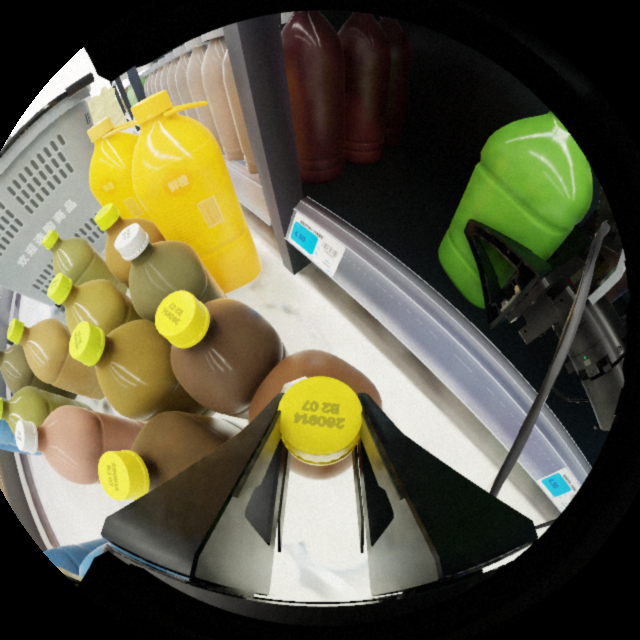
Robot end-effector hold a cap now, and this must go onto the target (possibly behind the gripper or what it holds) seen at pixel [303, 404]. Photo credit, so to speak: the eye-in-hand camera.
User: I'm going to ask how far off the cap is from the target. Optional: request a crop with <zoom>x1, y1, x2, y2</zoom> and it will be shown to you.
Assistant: <zoom>240, 300, 430, 490</zoom>
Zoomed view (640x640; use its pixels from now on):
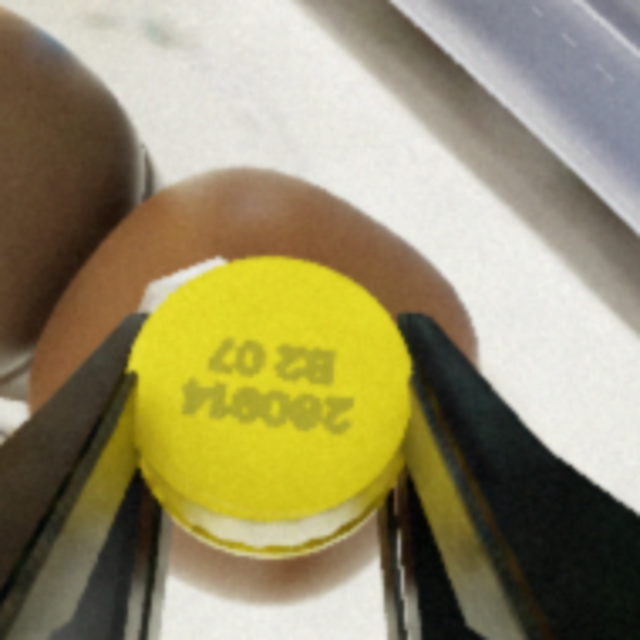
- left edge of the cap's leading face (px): (137, 423)
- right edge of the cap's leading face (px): (405, 426)
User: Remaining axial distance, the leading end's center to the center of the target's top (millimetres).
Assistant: Unclear when looking along the axis: about 4 to 16 mm. A look from the side would settle it.
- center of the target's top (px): (215, 351)
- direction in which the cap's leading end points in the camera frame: [0.01, 0.66, 0.75]
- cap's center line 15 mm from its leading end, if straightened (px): (264, 426)
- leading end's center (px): (271, 427)
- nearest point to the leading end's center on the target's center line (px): (207, 344)
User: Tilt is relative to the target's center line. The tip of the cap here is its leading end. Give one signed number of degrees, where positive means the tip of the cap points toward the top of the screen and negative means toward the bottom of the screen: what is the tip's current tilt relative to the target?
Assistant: -16
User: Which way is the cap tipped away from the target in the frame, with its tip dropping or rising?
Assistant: dropping
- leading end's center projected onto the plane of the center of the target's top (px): (274, 428)
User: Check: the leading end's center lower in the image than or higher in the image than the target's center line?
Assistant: lower
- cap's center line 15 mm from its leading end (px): (269, 386)
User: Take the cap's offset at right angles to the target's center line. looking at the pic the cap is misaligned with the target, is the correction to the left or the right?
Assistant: to the left
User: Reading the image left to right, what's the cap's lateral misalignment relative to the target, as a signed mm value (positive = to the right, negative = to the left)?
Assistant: +8 mm
